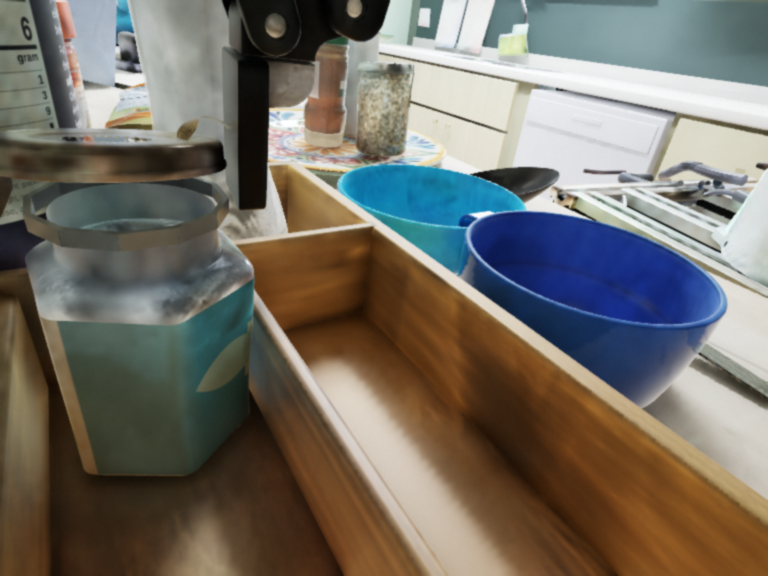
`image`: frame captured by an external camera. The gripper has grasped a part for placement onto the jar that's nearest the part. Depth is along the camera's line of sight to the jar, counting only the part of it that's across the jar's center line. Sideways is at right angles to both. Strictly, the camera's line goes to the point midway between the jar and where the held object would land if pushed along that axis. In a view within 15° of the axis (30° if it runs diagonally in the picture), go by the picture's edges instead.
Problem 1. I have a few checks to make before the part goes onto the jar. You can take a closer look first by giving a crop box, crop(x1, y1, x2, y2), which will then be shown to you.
crop(0, 0, 400, 400)
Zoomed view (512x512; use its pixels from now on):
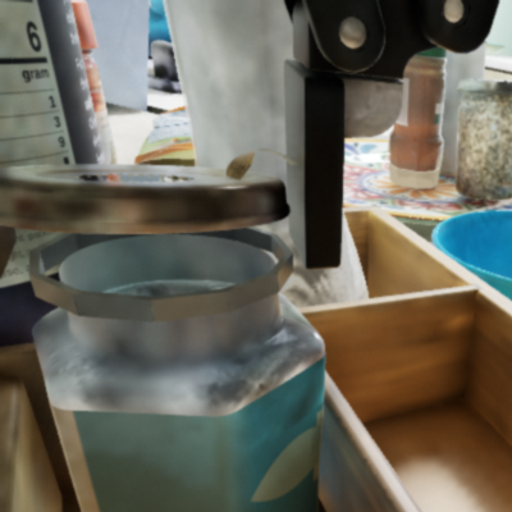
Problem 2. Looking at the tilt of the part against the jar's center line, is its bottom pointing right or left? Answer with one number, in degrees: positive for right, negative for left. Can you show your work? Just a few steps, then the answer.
Bottom at [151, 212]
10 mm back along its center line: [142, 156]
If it were straight, that would be at [141, 157]
The difference has a component of 1.1 px right
At about 6.33 px/mm, that's 1.1 / 6.33 = 0.2 mm
Its back end leans asin(0.2 / 10) = 1° that way, so its bottom points left
So: -1
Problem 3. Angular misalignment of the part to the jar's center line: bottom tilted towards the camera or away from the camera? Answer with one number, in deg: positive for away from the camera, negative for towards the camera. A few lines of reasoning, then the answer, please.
If it were straight, the part would be seen about 73° from end-on
It's seen about 82° from end-on
Its back end leans 82 - 73 = 9° away from the camera, so its bottom points towards the camera
So: -9
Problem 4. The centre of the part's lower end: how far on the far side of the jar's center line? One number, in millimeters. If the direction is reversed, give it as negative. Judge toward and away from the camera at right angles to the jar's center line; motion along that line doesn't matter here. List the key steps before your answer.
Bottom at [151, 212], jar at [170, 251]
Gap along the axis ≈ 6.1 mm
Pushed straight on, it lands at [156, 243]
Its miss has a component of 8.8 px away from the camera
Scale that way ≈ 1.79 px/mm
Offset = 8.8 / 1.79 = 4.9 mm
So: 4.9
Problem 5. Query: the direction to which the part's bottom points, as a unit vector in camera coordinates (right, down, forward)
[-0.06, 0.93, 0.37]
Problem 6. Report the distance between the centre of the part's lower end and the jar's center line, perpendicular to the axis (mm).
5.3 mm
